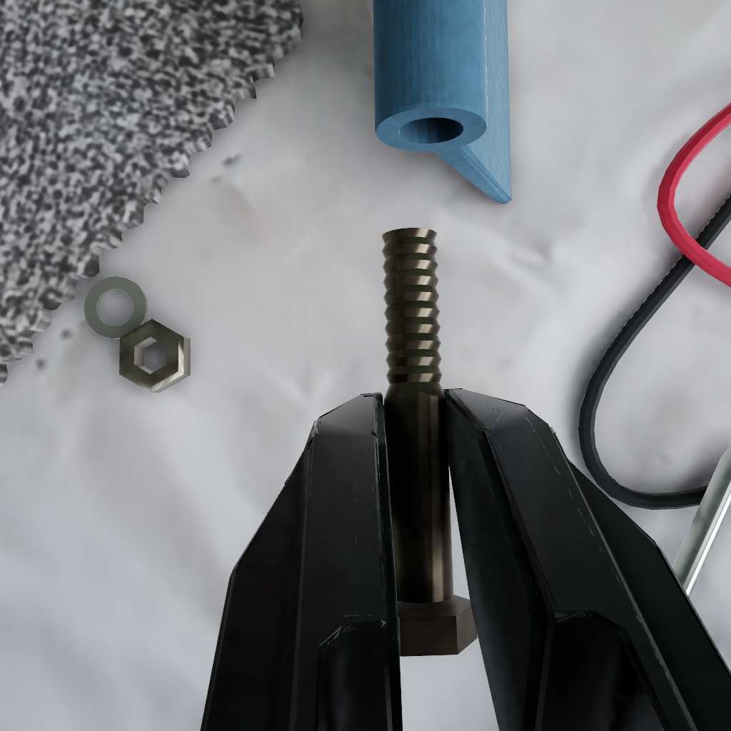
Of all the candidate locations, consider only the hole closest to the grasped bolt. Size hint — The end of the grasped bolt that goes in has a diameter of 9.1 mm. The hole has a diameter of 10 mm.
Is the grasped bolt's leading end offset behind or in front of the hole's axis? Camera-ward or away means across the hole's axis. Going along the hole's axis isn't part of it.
In front

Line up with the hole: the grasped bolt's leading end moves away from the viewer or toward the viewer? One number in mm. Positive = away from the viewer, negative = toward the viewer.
2.7

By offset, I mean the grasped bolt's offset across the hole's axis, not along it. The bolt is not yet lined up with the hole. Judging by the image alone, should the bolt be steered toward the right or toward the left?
Toward the right

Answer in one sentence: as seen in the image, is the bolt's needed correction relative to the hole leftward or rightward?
Its needed correction is rightward.

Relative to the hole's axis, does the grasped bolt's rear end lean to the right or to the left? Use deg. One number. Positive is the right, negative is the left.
1

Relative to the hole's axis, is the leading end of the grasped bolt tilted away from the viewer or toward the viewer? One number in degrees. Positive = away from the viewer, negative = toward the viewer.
2

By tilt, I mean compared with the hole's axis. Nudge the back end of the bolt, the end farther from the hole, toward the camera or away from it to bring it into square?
Away from it

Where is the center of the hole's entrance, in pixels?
(431, 131)

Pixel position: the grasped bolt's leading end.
(409, 235)

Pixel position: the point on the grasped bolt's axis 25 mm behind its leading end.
(415, 401)

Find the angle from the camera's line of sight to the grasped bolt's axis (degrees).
74

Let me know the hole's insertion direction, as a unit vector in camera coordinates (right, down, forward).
[-0.01, -1.00, 0.05]

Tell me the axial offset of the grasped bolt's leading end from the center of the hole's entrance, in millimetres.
17.0

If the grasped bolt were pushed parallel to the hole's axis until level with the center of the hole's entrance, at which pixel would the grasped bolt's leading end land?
(407, 125)
